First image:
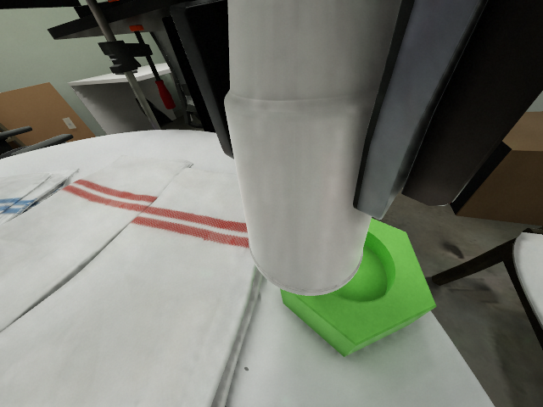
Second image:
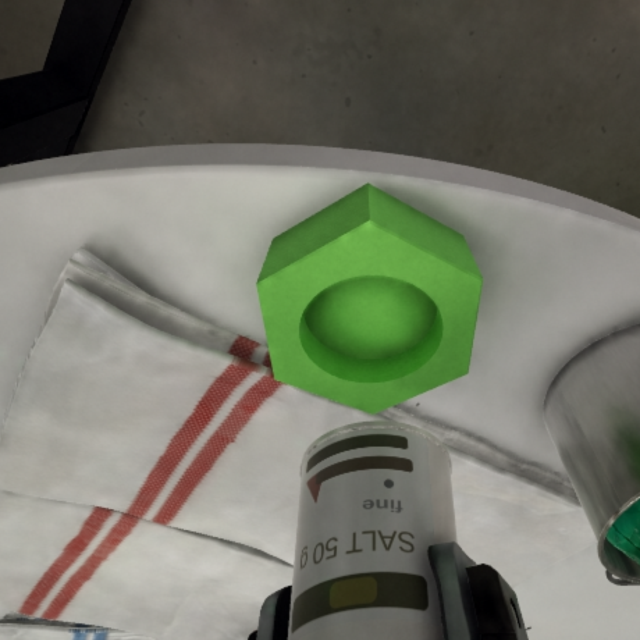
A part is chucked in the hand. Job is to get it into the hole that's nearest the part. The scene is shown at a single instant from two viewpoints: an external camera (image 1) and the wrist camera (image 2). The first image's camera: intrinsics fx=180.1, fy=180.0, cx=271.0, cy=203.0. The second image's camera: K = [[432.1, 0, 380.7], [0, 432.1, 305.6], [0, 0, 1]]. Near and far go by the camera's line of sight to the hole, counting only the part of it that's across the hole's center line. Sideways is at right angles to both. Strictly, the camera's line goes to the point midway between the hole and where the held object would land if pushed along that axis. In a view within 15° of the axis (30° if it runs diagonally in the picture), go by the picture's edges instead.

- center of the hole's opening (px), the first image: (346, 255)
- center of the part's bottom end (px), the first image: (302, 237)
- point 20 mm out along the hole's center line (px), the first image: (353, 233)
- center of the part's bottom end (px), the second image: (376, 467)
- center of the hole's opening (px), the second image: (371, 334)
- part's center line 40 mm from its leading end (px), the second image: (380, 618)
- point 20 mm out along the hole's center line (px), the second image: (373, 376)
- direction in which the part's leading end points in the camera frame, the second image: [-0.03, -0.57, 0.82]
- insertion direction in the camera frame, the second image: [-0.04, -0.57, 0.82]
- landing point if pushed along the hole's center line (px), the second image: (373, 391)
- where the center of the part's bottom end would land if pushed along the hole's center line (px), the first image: (302, 273)

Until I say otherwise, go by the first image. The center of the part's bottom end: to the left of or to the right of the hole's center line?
left

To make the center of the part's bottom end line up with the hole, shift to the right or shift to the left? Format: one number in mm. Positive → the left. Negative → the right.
-20.8

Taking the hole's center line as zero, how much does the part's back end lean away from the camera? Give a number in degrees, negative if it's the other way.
+1

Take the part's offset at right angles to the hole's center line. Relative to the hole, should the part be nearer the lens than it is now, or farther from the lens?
Farther

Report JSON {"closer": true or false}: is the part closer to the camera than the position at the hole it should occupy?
{"closer": true}

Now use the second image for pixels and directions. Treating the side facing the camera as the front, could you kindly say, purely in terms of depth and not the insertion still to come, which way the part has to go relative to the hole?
Toward the front
